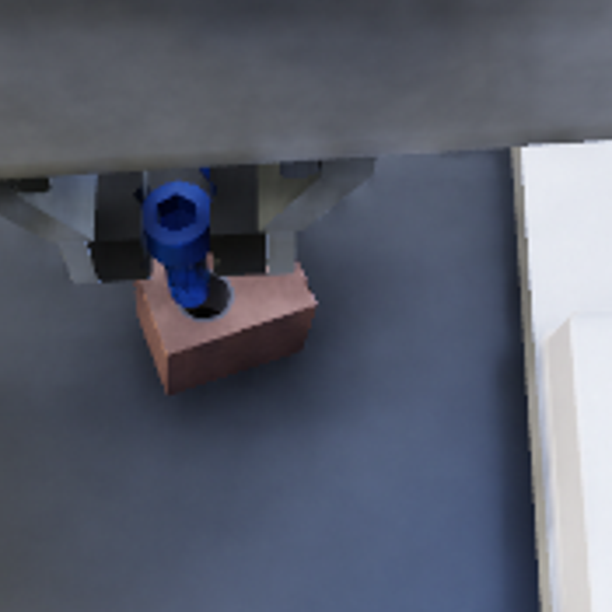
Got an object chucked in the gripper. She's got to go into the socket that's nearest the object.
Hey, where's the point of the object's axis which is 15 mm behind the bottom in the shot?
(185, 251)
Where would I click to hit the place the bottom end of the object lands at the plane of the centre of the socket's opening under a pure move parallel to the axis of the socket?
(190, 295)
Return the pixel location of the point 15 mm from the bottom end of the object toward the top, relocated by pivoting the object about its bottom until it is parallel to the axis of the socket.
(191, 256)
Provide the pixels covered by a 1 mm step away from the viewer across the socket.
4.6
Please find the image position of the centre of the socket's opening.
(205, 295)
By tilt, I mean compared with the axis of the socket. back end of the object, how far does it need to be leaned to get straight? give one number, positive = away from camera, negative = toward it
-4°
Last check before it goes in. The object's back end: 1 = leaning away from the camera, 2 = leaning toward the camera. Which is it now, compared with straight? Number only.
1
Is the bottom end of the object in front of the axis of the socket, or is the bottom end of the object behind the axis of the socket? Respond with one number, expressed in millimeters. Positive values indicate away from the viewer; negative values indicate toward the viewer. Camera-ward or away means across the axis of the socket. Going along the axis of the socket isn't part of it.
0.0
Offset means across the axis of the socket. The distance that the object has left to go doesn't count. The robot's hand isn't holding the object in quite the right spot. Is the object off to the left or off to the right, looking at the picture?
It's off to the left.
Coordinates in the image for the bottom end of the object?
(190, 290)
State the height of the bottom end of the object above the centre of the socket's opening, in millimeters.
2.3
